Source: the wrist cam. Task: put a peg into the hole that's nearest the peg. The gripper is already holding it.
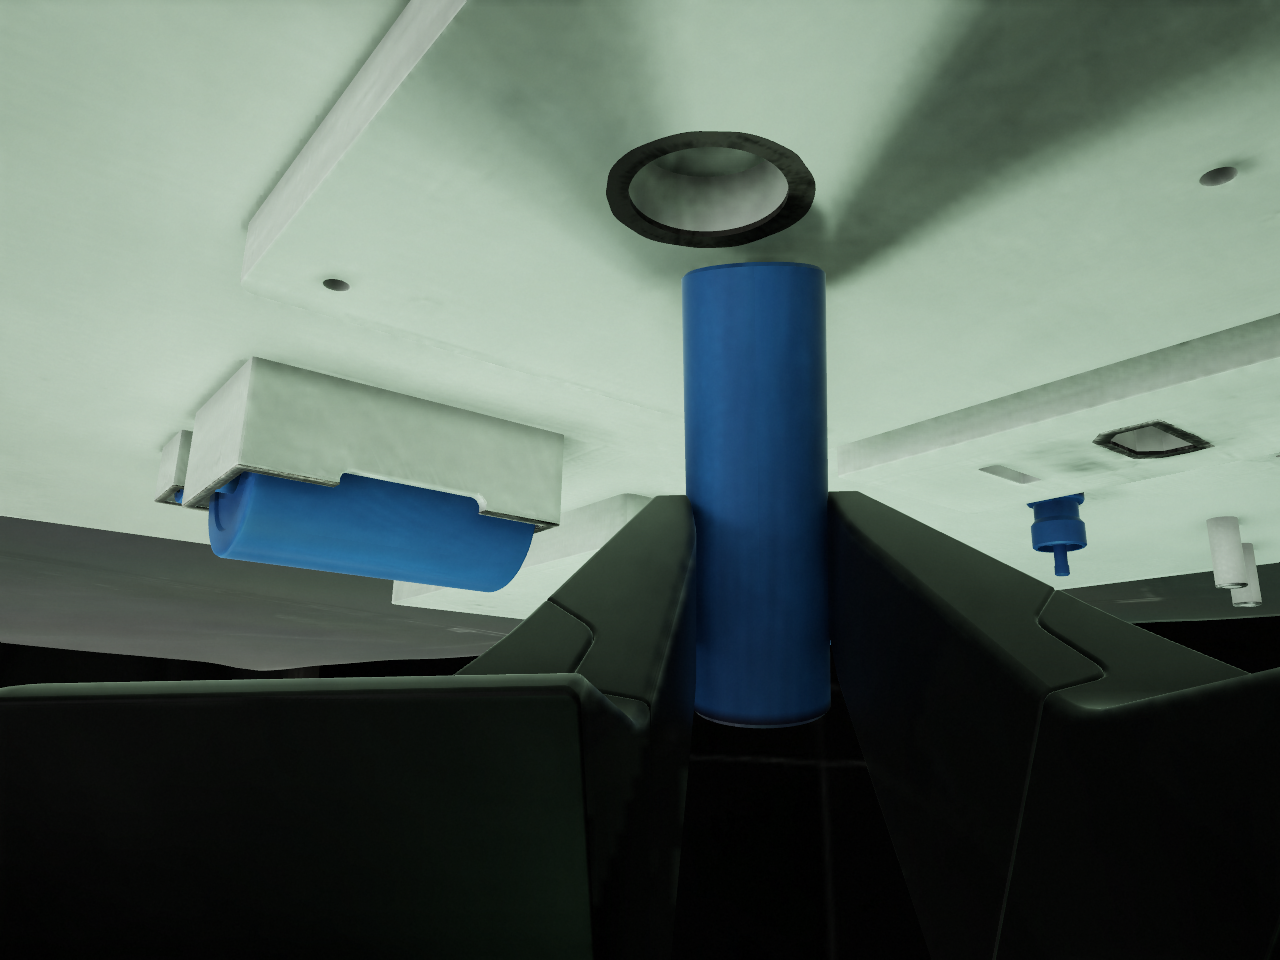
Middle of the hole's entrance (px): (707, 195)
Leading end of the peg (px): (752, 272)
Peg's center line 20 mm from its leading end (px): (755, 451)
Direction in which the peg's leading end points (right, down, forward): [-0.02, -1.00, -0.06]
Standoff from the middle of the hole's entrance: 5.8 mm
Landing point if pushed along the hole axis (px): (752, 226)
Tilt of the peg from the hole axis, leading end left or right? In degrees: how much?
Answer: 1° left
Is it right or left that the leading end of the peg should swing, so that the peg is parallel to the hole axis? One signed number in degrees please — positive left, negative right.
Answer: -1
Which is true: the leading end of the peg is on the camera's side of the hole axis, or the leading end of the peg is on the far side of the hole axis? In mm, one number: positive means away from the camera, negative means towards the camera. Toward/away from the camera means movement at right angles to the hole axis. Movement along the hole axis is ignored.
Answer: 6.5
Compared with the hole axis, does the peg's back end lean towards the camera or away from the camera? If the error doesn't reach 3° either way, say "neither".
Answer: Away
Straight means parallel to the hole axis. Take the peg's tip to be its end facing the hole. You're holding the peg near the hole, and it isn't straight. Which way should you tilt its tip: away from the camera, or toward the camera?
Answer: away
